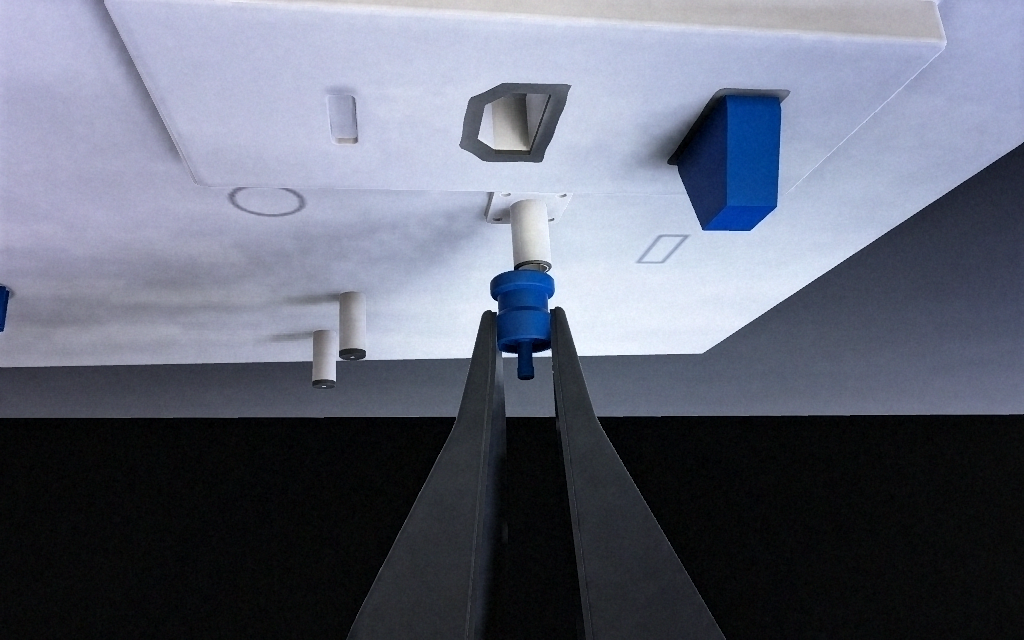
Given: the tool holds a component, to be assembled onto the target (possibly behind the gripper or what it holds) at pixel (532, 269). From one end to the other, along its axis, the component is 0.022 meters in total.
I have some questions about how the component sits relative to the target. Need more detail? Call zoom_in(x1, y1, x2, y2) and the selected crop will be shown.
zoom_in(400, 210, 600, 410)
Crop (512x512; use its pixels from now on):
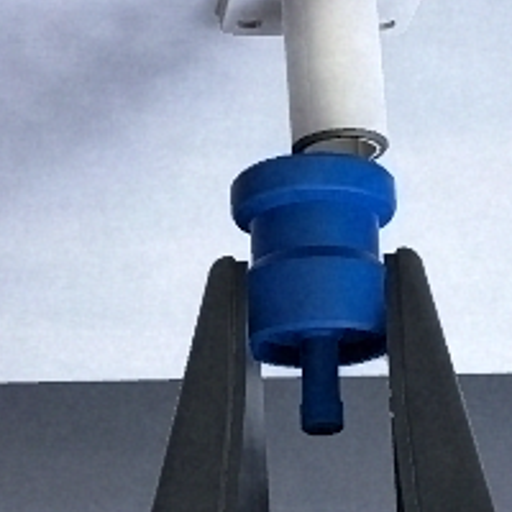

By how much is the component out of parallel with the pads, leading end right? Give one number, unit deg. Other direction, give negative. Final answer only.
0.0

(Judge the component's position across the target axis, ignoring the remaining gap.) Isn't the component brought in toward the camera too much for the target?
Yes

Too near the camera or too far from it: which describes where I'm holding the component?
Too near the camera.

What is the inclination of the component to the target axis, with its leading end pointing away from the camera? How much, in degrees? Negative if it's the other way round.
1.3
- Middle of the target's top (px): [340, 152]
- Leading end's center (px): [312, 181]
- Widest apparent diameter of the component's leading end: 165 px
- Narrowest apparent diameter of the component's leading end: 60 px
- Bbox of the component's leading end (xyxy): [230, 150, 395, 210]
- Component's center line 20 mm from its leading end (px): [321, 410]
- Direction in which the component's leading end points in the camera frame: [-0.03, -0.95, 0.32]
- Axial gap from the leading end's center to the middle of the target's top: 3.2 mm
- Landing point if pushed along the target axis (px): [310, 146]
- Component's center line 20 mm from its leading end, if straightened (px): [328, 411]
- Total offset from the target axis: 3.2 mm
